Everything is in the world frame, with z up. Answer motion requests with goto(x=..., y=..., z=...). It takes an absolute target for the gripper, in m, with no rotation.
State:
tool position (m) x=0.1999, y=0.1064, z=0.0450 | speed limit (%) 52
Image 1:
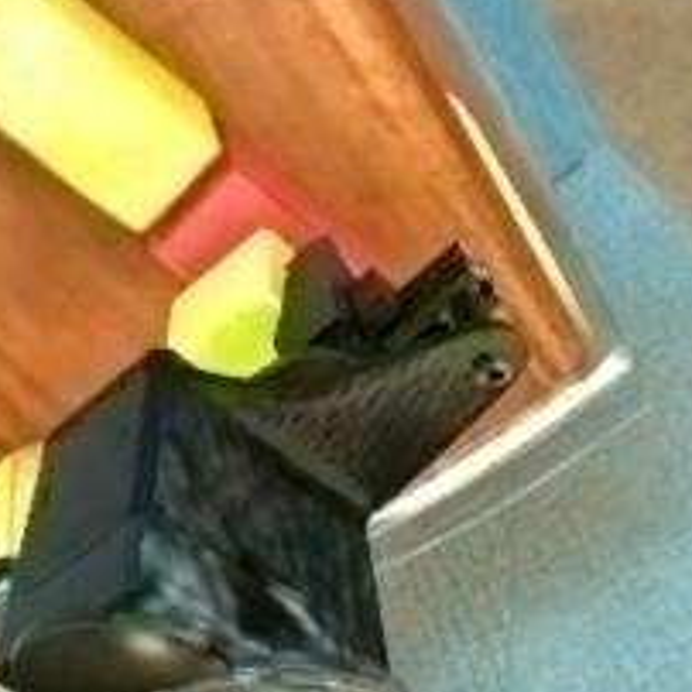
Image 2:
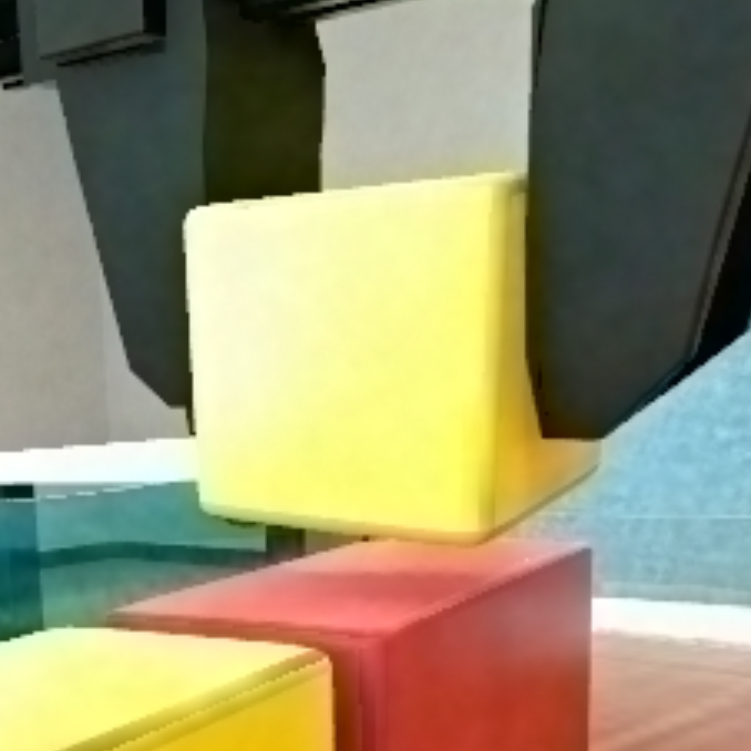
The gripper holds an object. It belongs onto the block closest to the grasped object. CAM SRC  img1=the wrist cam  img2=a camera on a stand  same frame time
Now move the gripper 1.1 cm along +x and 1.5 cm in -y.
goto(x=0.2109, y=0.0914, z=0.0450)
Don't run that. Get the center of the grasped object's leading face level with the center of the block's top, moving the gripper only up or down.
goto(x=0.1999, y=0.1064, z=0.0365)
